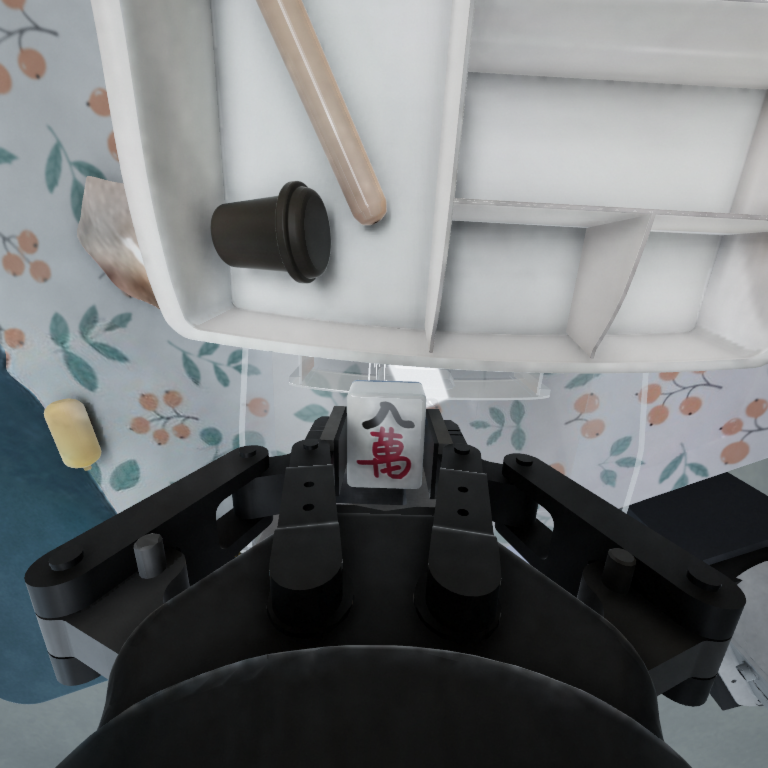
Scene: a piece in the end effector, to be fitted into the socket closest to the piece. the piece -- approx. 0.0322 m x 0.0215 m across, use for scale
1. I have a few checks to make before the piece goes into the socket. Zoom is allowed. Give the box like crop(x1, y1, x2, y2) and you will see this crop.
crop(290, 340, 520, 570)
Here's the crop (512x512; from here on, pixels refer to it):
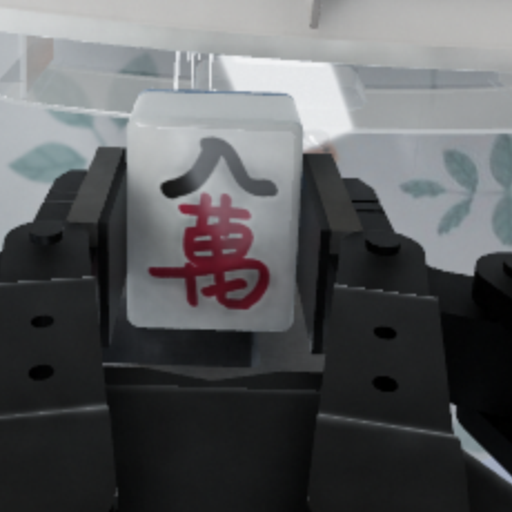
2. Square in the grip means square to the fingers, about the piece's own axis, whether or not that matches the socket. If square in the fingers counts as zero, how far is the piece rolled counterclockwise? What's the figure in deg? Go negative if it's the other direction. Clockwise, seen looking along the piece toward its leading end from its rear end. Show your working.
Across its leading end, its midline runs from (133, 301) to (287, 306)
Square in the fingers, that would run from (133, 302) to (287, 306)
So it's rolled about 0°
So: 0
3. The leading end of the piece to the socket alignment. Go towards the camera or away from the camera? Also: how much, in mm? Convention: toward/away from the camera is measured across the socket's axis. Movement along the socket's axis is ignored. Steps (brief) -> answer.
Leading end at (210, 304), socket at (174, 329)
Gap along the axis ≈ 7.6 mm
Pushed straight in, it lands at (209, 336)
Its miss has a component of 5.3 px towards the camera
Scale that way ≈ 2.75 px/mm
Offset = 5.3 / 2.75 = 1.9 mm
So: away, 1.9 mm
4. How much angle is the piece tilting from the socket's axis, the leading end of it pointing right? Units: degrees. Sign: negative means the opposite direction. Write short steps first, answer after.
Leading end at (210, 304)
30 mm back along its center line: (214, 167)
If it were straight, that would be at (216, 168)
The difference has a component of 1.7 px left
At about 5.12 px/mm, that's 1.7 / 5.12 = 0.3 mm
Its rear end leans asin(0.3 / 30) = 1° that way, so its leading end points right
So: 1
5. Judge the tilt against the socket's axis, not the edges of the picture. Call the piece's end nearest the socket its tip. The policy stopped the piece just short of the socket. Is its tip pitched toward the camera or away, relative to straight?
Its tip is pitched toward the camera.
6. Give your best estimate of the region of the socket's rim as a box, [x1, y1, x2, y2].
[82, 296, 260, 368]
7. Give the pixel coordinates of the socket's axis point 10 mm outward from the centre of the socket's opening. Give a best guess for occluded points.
(175, 288)
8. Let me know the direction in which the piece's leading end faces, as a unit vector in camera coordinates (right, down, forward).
[-0.02, 0.96, 0.27]
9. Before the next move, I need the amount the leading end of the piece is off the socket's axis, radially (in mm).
7.6 mm
